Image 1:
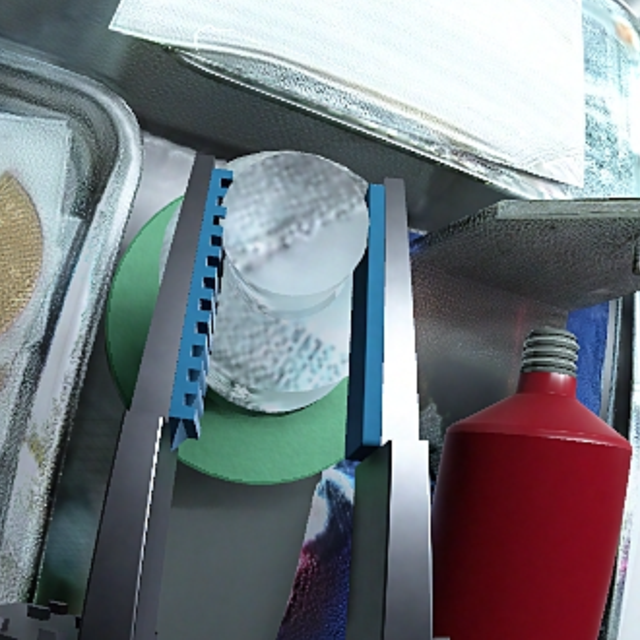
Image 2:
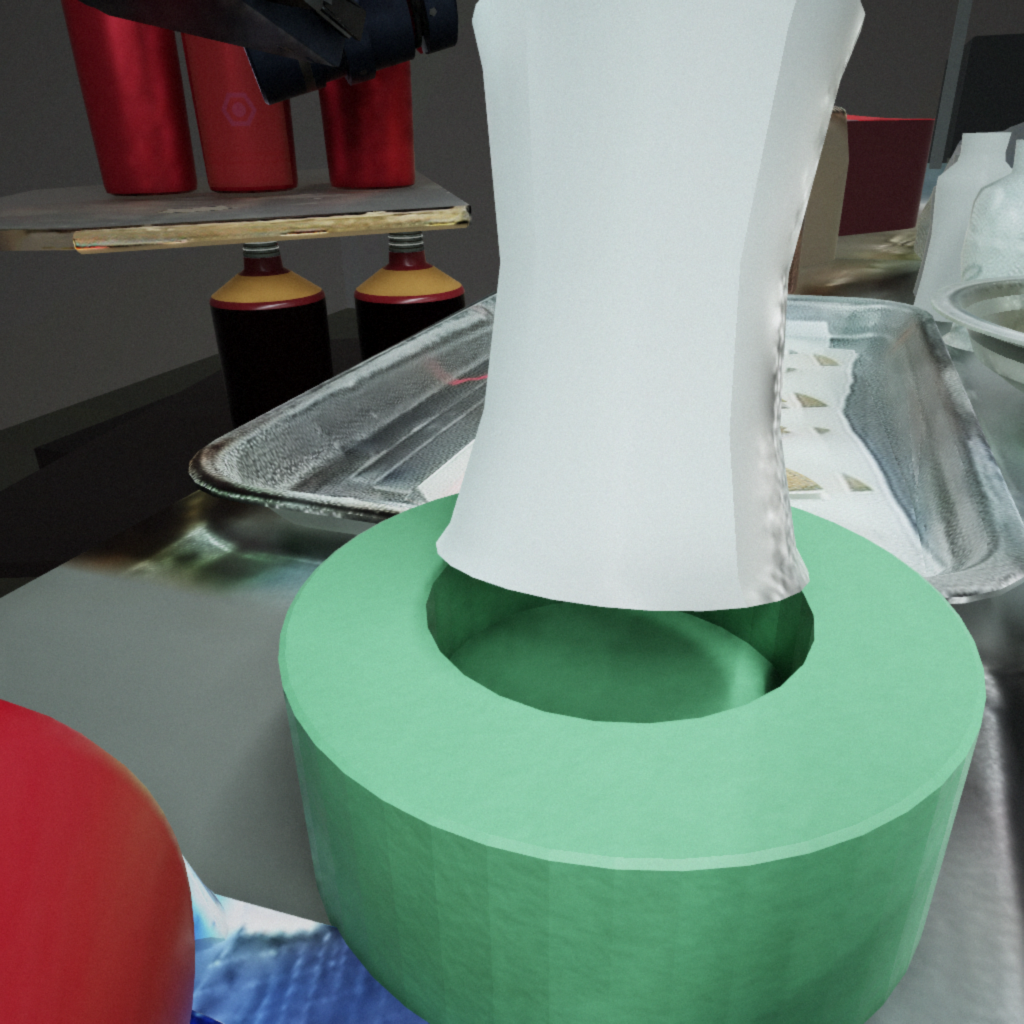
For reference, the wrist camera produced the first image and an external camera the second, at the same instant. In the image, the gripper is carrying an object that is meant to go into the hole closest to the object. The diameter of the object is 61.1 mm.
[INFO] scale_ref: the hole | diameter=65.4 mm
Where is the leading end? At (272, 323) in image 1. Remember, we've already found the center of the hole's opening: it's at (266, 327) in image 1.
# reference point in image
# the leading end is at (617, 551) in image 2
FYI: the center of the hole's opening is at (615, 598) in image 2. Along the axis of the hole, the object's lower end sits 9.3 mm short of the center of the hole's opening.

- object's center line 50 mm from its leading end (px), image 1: (279, 293)
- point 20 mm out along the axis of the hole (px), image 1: (281, 320)
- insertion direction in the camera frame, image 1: [-0.32, 0.34, 0.88]
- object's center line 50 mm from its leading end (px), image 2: (643, 241)
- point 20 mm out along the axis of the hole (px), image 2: (619, 493)
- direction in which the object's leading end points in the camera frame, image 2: [-0.05, 0.98, 0.21]
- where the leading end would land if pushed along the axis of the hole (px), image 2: (616, 598)
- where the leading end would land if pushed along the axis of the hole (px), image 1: (265, 326)
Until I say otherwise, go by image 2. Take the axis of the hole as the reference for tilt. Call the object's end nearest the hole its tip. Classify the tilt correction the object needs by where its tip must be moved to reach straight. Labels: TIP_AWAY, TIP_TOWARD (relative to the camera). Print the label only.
TIP_AWAY
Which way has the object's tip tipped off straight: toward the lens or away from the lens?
Toward the lens, by 13°.
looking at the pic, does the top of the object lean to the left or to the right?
right
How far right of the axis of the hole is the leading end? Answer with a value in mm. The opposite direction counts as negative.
0
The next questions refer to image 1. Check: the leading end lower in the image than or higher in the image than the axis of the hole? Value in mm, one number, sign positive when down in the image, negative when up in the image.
0
